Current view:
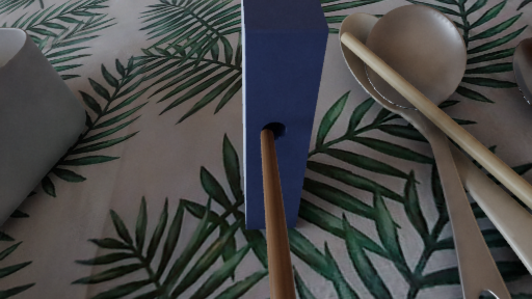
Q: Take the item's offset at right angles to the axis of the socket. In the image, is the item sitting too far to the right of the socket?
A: No
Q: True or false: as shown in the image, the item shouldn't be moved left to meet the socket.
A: True
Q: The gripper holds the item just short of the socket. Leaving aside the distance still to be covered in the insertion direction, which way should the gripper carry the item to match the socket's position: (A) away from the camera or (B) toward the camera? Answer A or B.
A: A
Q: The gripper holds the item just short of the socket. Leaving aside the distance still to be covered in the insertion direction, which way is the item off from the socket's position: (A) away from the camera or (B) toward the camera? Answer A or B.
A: B
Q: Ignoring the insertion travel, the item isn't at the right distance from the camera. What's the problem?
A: It's too close to the camera.
